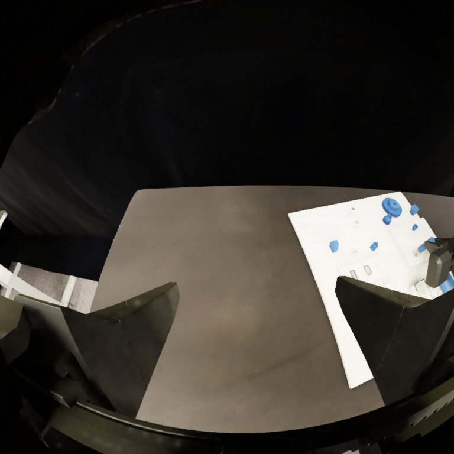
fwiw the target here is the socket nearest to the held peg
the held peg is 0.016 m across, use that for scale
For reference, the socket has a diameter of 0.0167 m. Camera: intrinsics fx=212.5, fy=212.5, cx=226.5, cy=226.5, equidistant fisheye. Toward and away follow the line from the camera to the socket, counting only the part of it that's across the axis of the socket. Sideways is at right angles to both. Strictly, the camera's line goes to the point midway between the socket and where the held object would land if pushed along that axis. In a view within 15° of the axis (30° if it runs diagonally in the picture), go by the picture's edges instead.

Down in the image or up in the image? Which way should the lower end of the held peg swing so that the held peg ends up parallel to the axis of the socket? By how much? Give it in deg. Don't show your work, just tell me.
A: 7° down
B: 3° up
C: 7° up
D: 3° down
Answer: A

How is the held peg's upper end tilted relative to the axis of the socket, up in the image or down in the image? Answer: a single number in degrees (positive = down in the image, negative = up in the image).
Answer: 7
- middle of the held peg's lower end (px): (420, 249)
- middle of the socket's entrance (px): (415, 253)
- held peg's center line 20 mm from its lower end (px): (425, 246)
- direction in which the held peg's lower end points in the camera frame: [0.14, 0.48, 0.87]
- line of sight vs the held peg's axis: 47°
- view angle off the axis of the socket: 50°

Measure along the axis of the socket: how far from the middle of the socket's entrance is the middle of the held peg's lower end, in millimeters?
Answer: Can't tell exactly from this far: about 0 to 50 mm. A closer look would help.
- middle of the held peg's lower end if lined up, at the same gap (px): (419, 248)
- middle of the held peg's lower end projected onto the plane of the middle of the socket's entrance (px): (415, 254)
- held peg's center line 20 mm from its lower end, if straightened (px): (424, 244)
